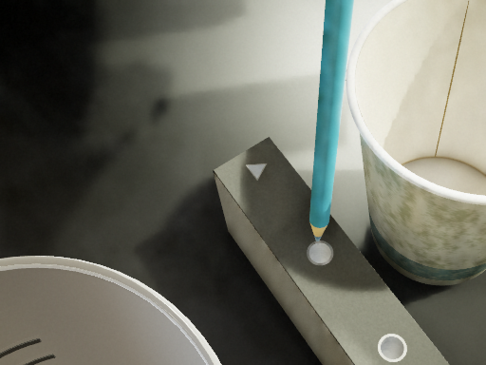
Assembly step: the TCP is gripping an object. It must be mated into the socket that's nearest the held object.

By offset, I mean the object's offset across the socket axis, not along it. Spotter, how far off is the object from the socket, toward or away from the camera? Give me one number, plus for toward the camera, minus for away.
-3.9 mm
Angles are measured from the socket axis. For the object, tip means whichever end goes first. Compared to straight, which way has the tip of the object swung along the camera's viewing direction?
Toward the camera
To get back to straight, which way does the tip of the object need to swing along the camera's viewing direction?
Away from the camera
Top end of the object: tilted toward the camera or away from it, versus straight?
Away
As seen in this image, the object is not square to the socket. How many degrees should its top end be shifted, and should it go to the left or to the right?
3 degrees, to the left
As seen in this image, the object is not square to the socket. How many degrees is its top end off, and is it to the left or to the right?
3 degrees, to the right
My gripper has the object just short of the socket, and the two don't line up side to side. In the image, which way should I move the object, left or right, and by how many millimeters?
Right, 1.0 mm
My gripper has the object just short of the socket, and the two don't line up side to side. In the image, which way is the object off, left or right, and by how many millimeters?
Left, 1.0 mm
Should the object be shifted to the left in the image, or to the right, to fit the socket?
It should be shifted to the right.
